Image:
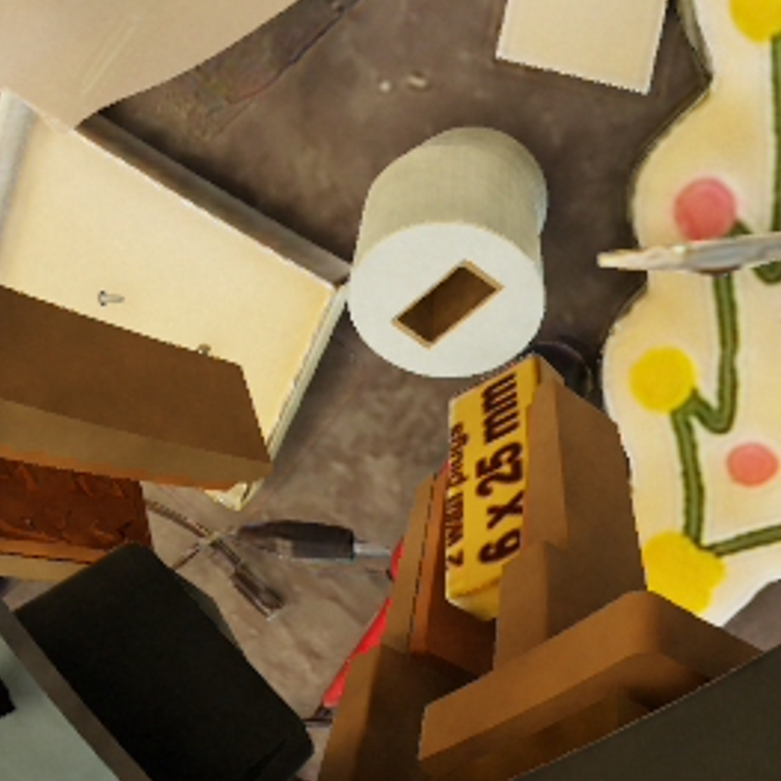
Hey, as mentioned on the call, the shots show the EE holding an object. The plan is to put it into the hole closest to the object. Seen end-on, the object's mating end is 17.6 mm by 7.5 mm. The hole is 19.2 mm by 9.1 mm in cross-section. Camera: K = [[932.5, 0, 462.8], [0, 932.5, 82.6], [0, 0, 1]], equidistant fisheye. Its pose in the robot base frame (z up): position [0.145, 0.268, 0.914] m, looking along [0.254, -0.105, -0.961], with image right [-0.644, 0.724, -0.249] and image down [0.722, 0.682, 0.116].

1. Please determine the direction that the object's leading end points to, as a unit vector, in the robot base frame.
[-0.07, -0.36, -0.93]
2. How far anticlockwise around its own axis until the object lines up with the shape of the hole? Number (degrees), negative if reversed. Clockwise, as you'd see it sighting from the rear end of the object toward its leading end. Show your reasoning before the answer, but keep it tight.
Across its leading end, its midline runs from (462,407) to (550,360)
Matched to the hole, that would run from (468,412) to (544,355)
So it's rolled about 9° clockwise
Answer: 9
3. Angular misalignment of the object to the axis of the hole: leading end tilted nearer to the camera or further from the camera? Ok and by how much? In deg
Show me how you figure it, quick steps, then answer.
Leading end at (505,384)
30 mm back along its center line: (508,527)
If it were straight, that would be at (509,526)
The difference has a component of 0.9 px further from the camera
At about 4.45 px/mm, that's 0.9 / 4.45 = 0.2 mm
Its rear end leans asin(0.2 / 30) = 0° that way
Answer: 0°
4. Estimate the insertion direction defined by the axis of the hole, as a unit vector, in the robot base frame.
[-0.06, -0.36, -0.93]
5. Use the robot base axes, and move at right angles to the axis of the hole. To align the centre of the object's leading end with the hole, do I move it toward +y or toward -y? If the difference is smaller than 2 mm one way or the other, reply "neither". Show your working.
Move to the right ≈ -10.8 mm, along [-0.64, 0.73, -0.24]
Move further from the camera ≈ 8.4 mm, along [0.77, 0.58, -0.28]
y: -10.8 × 0.73 + 8.4 × 0.58 = -3.0 mm
Answer: -y
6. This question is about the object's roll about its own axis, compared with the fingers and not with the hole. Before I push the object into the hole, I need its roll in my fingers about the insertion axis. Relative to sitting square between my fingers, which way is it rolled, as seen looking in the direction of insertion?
Clockwise
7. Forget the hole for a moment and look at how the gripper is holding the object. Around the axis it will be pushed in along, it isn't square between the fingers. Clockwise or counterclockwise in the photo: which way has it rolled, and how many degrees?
clockwise, 12 degrees
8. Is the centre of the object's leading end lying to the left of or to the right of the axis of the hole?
right
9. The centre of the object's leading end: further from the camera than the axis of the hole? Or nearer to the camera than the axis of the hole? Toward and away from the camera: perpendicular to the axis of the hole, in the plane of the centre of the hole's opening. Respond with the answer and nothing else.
nearer
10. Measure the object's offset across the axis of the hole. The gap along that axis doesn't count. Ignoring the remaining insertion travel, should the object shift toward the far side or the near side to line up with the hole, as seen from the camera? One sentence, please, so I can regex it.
It should shift toward the far side.
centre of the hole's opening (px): (445,305)
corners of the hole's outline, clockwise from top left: (396,319), (462,263), (496,289), (429,344)
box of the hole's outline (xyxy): [396, 263, 496, 344]
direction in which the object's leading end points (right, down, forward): [0.02, -0.40, 0.91]
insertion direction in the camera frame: [0.02, -0.40, 0.92]
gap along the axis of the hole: 32.7 mm
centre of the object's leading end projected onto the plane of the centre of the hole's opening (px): (501,270)
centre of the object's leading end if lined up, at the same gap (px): (439,420)
